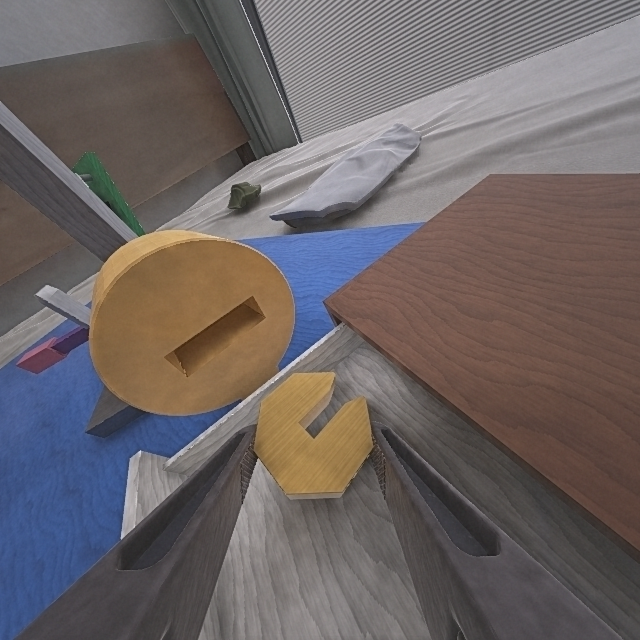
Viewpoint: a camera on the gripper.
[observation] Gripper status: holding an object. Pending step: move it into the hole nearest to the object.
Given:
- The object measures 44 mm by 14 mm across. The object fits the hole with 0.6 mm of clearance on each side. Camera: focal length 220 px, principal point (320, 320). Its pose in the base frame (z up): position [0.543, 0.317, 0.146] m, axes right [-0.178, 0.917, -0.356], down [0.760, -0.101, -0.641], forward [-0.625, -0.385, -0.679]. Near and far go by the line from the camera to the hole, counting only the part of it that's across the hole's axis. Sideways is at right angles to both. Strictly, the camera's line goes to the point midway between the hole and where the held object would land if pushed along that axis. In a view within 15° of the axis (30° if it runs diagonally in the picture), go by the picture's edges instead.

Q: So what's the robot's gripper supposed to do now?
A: Swing the object's back end 14° nearer to the camera, pivoting on its leading end. Turn it 8° anticlockwise, as seen from its back end. Move the object 25.5 mm nearer to the camera. Then push it straight in.
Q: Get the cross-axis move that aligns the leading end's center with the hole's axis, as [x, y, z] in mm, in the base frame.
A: [-0.8, 0.5, 25.5]
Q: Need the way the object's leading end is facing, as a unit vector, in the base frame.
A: [-0.54, -0.80, 0.24]
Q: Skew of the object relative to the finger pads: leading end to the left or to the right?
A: Left
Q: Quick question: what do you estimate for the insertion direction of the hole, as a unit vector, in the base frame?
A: [-0.55, -0.83, 0.00]
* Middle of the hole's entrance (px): (221, 334)
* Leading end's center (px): (280, 393)
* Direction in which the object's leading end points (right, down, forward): [-0.73, -0.49, 0.48]
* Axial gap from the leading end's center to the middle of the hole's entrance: 29.6 mm
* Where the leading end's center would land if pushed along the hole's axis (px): (250, 363)
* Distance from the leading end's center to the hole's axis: 25.5 mm
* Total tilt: 14°
